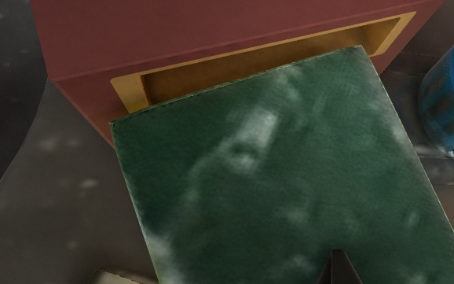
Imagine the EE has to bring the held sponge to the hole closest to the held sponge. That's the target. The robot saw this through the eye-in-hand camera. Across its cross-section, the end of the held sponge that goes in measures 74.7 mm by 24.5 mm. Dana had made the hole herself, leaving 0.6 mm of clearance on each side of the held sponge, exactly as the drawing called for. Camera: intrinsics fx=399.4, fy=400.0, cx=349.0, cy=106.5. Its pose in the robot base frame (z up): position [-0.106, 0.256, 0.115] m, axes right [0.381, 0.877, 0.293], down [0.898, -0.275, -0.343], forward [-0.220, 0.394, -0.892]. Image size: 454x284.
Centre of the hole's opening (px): (280, 63)
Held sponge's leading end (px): (247, 88)
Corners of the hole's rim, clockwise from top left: (134, 76), (402, 16), (373, 54), (151, 112)
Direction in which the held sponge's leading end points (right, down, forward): [-0.41, -0.90, 0.18]
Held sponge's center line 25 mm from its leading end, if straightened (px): (274, 163)
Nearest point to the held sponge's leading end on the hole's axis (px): (282, 68)
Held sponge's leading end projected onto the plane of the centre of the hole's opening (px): (245, 83)
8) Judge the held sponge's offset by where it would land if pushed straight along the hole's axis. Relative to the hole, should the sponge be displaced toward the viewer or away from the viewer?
Toward the viewer
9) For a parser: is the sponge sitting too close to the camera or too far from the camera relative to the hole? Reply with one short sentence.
It is too far from the camera.
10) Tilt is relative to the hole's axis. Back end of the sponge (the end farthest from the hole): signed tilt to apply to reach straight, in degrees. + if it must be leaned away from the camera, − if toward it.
-2°
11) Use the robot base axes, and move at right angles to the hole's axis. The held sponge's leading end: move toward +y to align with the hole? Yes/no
Yes
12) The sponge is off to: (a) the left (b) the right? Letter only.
a
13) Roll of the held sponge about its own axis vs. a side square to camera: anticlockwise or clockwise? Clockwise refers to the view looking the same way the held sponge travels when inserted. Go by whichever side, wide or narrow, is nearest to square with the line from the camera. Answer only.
Clockwise
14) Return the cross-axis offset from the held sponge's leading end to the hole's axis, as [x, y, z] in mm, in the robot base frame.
[0.0, 10.2, 9.0]
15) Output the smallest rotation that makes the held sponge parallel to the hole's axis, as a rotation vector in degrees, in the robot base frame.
[0, -2, -2]
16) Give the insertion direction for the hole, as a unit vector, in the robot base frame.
[-1.00, 0.00, 0.00]
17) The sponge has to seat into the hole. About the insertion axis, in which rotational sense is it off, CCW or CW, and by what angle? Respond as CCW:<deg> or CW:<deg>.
CCW:2
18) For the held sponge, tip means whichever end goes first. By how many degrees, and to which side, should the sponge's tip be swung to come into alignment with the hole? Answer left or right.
2 degrees, right
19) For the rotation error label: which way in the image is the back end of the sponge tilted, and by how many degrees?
Right, 2°
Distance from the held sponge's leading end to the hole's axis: 14 mm
